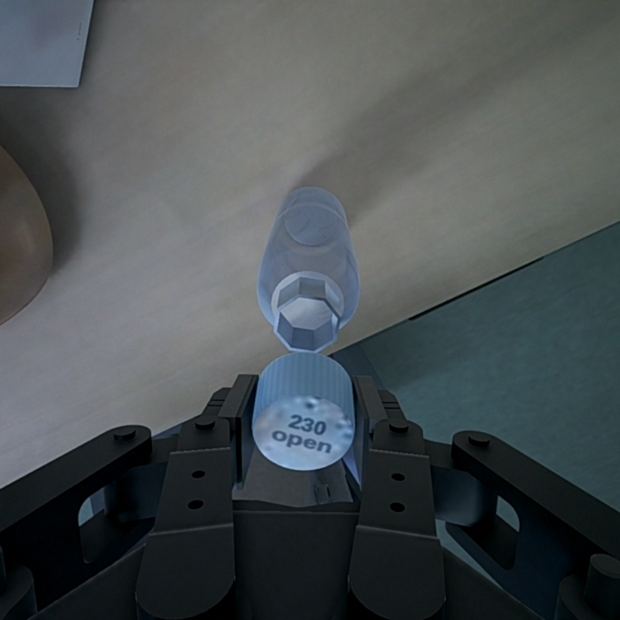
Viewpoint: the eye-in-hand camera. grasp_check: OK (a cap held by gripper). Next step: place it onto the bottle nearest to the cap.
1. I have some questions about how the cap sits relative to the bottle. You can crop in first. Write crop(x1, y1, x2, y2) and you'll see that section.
crop(180, 240, 420, 480)
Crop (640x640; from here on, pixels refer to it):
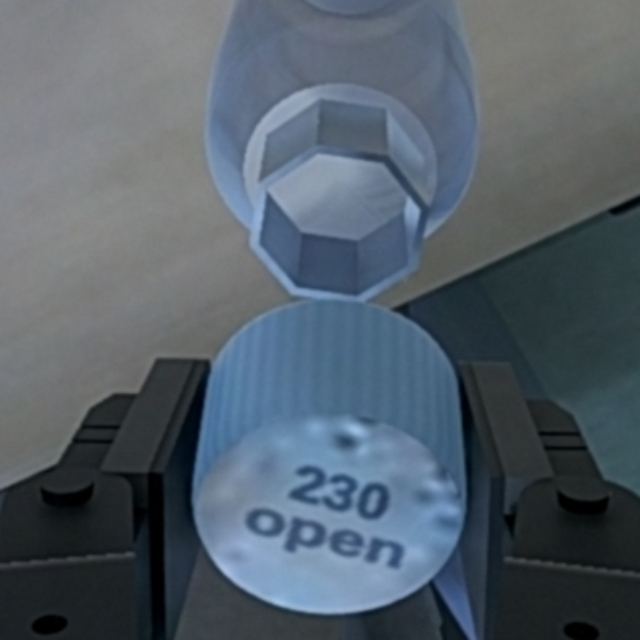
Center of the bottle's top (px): (338,227)
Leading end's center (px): (333,400)
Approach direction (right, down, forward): [0.01, -0.44, 0.90]
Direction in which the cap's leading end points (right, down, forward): [0.01, -0.46, 0.89]
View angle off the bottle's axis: 28°

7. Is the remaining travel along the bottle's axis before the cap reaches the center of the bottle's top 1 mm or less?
No
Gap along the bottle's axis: 31 mm
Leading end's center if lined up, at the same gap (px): (334,340)
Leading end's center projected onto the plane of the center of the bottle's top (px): (337,280)
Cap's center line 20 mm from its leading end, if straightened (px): (329,502)

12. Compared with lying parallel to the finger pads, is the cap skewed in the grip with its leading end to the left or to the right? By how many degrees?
0°

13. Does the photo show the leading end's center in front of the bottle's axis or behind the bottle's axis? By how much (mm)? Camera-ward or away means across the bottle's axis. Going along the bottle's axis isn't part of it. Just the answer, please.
Behind, 10 mm

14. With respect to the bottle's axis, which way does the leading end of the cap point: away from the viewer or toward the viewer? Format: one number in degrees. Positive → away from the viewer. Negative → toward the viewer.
-1

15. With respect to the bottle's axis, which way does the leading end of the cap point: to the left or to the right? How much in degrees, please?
0°
